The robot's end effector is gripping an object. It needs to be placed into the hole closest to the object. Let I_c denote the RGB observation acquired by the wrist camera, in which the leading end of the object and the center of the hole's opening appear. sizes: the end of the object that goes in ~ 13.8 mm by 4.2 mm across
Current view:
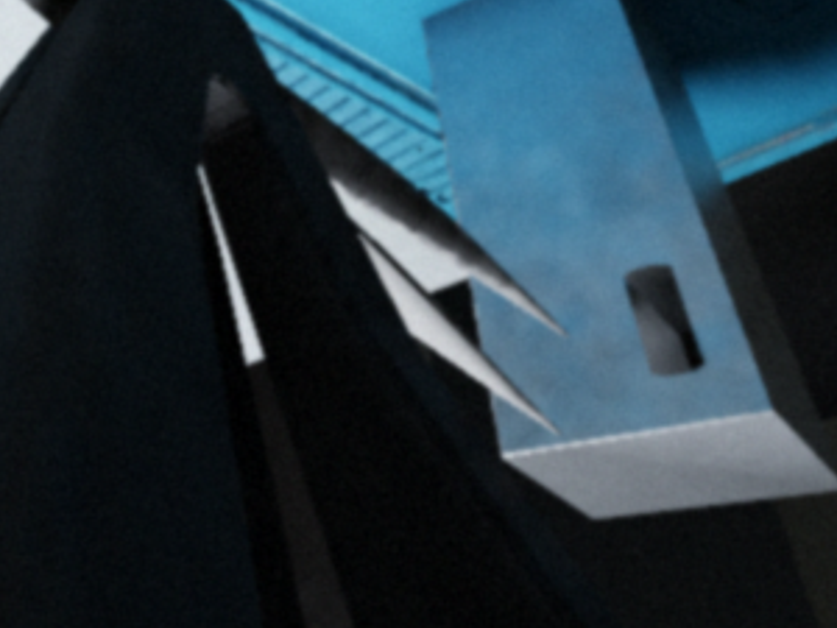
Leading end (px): (564, 384)
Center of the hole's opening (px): (661, 318)
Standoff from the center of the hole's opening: 12 mm
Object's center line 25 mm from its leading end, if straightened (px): (478, 314)
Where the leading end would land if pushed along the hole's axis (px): (600, 413)
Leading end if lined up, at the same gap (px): (628, 285)
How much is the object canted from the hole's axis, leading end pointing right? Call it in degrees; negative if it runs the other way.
0
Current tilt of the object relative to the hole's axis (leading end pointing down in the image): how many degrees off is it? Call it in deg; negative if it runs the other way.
0
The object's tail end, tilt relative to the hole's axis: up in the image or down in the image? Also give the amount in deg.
0 degrees
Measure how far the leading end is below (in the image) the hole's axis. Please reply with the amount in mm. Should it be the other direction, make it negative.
10
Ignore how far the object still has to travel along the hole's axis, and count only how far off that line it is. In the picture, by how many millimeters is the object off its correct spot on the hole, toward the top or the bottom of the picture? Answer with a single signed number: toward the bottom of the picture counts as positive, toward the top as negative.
+10 mm
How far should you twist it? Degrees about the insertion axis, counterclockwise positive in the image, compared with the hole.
+17
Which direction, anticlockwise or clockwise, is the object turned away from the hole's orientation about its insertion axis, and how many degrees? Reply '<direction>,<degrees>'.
clockwise,17
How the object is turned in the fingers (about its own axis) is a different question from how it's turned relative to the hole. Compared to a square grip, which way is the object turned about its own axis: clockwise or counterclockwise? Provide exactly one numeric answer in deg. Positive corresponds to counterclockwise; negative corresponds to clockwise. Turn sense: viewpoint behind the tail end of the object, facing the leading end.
-21
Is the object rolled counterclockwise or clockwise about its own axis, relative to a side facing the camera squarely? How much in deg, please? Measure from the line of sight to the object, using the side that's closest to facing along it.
34 degrees counterclockwise
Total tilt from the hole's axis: 0 degrees
